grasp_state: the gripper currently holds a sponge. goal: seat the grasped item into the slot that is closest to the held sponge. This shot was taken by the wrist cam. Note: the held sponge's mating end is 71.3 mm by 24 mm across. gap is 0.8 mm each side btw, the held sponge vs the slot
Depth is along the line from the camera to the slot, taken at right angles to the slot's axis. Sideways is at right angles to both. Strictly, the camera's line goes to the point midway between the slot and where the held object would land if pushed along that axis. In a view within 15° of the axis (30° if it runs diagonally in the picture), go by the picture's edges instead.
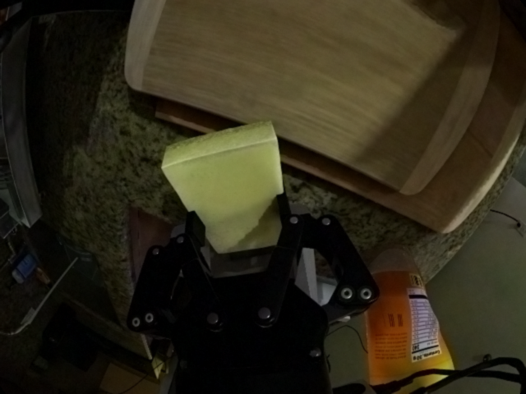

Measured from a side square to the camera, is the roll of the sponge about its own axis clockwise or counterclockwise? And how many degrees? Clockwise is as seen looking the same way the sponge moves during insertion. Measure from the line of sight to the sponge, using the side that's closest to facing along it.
Clockwise, 13 degrees

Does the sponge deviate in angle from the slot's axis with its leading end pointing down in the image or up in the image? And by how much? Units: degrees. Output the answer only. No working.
Down, 18 degrees

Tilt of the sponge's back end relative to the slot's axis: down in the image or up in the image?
Up

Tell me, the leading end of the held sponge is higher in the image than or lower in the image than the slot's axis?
Higher

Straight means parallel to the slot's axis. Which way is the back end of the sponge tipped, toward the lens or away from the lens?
Toward the lens

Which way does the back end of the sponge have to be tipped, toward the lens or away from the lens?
Away from the lens

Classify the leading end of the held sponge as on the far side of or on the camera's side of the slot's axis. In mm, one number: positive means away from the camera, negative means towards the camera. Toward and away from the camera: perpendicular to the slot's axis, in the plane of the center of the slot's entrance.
-3.2

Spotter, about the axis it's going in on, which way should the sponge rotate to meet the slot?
Clockwise

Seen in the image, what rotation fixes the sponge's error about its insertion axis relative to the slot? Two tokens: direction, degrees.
clockwise 3
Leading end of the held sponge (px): [252, 239]
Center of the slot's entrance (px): [252, 245]
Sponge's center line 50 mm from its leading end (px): [240, 208]
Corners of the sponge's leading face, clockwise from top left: [218, 235], [286, 222], [290, 242], [218, 255]
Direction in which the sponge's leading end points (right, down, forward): [0.16, 0.64, 0.76]
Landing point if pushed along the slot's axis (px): [257, 242]
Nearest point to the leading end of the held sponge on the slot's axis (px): [247, 242]
